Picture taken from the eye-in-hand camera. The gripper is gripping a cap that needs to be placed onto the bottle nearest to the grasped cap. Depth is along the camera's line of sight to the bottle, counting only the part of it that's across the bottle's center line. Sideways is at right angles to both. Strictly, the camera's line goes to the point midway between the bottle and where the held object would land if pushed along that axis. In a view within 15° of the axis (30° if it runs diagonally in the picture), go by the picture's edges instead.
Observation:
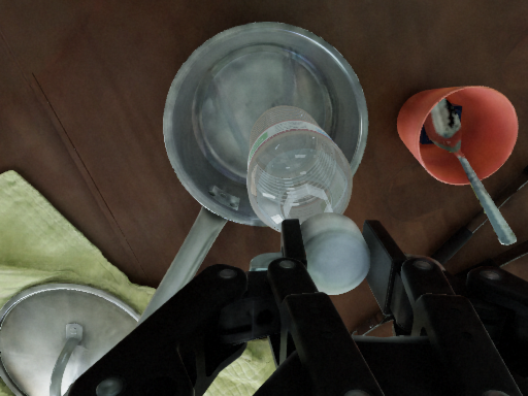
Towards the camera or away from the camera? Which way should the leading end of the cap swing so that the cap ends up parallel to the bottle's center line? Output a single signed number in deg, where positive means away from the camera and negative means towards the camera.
0

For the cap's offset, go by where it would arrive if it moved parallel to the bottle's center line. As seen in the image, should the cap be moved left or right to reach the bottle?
Left

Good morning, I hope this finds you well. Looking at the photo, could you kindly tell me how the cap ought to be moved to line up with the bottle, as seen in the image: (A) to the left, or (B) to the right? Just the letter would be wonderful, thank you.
A
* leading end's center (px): [326, 244]
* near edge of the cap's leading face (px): [316, 213]
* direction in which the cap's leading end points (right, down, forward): [-0.02, -0.34, 0.94]
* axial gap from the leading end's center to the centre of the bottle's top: 33 mm
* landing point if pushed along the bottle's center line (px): [315, 214]
